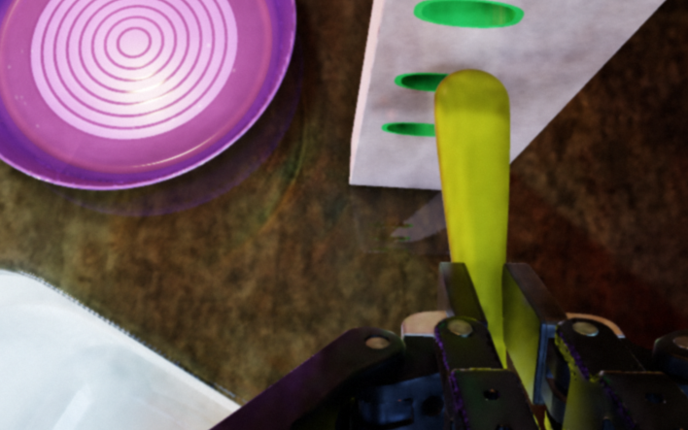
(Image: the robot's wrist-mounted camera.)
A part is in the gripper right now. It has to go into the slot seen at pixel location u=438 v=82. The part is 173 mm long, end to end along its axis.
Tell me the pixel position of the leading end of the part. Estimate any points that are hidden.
(469, 69)
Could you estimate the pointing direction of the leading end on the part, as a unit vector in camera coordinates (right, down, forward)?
[-0.01, -0.99, 0.14]
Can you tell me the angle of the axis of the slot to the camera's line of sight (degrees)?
63
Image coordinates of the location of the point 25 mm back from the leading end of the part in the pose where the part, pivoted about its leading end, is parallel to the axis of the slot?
(470, 146)
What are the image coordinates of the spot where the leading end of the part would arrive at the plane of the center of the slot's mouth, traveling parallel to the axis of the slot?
(469, 57)
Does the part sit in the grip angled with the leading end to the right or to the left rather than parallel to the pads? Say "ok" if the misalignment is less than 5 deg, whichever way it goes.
ok
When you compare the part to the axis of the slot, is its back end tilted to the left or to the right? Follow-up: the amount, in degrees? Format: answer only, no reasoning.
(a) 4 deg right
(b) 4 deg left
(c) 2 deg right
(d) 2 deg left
c
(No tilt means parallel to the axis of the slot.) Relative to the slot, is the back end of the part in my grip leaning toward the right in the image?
Yes
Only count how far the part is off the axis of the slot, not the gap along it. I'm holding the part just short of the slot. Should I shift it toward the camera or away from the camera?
I should shift it away from the camera.
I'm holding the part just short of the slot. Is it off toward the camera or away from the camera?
It's off toward the camera.
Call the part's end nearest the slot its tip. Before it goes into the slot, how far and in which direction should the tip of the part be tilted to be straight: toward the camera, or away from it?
7° away from the camera
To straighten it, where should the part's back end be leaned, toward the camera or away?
It should be leaned toward the camera.
